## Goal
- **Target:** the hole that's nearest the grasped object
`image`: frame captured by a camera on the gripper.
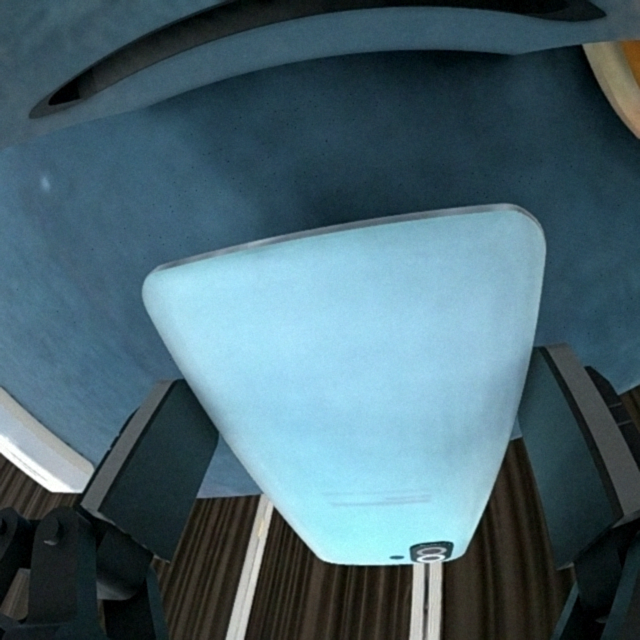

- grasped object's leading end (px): [309, 230]
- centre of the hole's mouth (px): [266, 10]
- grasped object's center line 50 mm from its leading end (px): [364, 437]
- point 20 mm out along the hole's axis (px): [291, 146]
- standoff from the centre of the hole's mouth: 33 mm
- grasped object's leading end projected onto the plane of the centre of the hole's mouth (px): [269, 10]
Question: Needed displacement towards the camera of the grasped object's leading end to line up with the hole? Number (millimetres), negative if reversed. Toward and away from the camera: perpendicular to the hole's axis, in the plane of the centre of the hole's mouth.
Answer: 0
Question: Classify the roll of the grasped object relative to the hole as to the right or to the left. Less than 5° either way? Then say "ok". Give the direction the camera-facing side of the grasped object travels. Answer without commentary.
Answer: ok
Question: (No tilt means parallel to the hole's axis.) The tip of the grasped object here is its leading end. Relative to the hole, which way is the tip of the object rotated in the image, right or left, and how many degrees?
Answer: Left, 5 degrees
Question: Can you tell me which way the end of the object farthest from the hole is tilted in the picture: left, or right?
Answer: Right
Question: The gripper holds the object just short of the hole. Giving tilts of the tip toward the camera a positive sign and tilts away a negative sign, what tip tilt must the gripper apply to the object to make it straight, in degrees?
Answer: +5°
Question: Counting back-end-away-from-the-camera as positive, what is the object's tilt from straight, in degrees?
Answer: -5 degrees
